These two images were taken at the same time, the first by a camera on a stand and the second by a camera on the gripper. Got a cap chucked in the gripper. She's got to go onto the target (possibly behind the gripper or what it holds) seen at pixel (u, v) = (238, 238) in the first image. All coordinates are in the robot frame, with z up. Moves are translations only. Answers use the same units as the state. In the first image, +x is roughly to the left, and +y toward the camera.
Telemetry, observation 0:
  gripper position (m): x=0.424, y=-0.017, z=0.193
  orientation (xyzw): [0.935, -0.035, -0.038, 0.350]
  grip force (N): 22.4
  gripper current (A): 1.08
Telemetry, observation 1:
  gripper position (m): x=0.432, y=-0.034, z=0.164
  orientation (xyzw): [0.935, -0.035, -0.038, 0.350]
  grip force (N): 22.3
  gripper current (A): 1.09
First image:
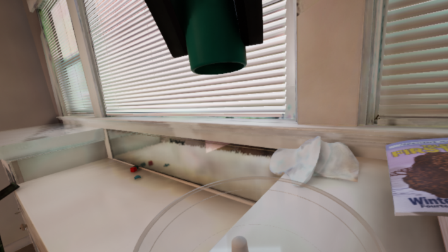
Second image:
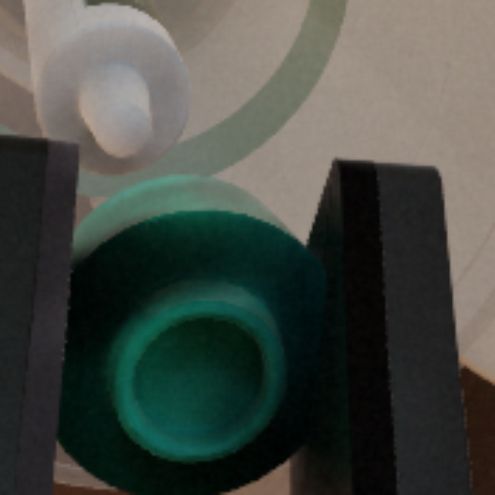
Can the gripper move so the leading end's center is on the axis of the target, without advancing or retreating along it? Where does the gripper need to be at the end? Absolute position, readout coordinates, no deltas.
x=0.431, y=-0.030, z=0.164

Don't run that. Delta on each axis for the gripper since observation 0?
x=0.008, y=-0.017, z=-0.029

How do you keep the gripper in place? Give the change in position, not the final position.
x=0.000, y=0.000, z=0.000
